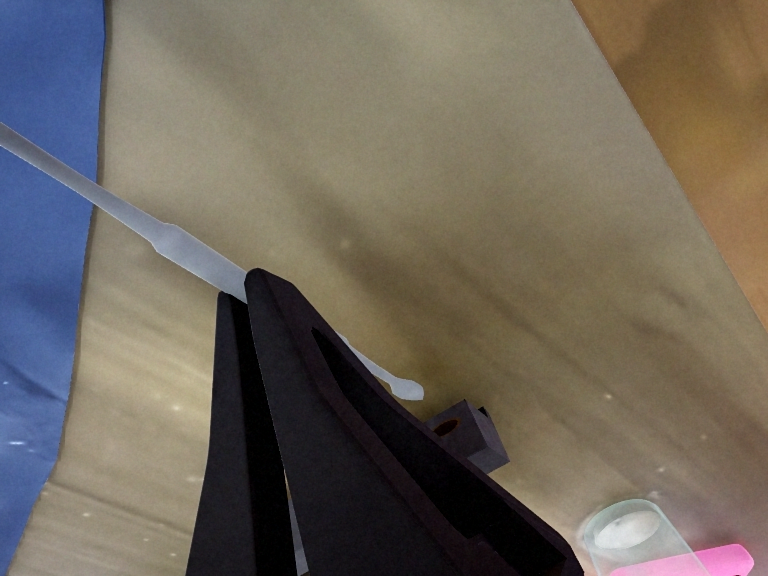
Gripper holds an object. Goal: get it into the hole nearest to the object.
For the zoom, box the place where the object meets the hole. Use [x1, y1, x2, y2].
[370, 340, 480, 450]
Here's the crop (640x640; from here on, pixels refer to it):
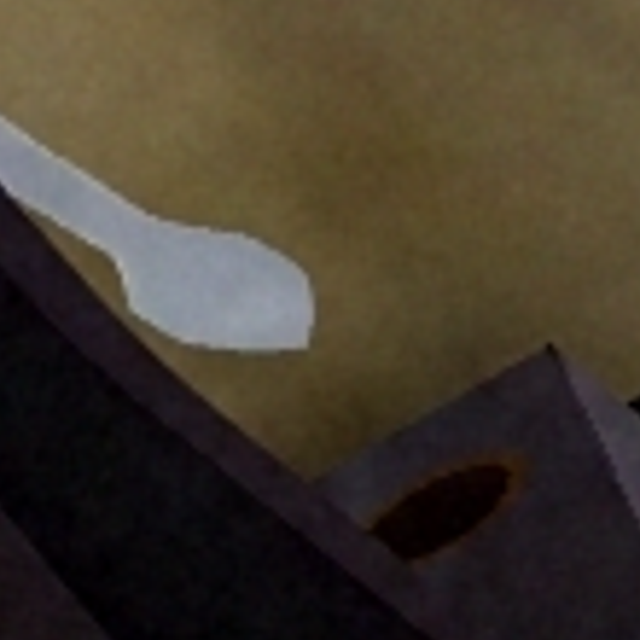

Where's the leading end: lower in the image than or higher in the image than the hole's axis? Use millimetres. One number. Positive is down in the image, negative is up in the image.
-8

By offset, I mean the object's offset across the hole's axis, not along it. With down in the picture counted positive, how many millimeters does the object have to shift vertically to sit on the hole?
8 mm

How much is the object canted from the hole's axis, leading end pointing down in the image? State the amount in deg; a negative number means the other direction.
-1
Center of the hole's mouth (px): [434, 516]
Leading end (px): [303, 345]
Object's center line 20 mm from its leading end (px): [139, 239]
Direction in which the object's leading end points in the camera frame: [0.45, 0.41, 0.80]

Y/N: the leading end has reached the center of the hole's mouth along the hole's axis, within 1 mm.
No
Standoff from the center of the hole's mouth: 8 mm
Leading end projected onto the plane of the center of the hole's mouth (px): [359, 383]
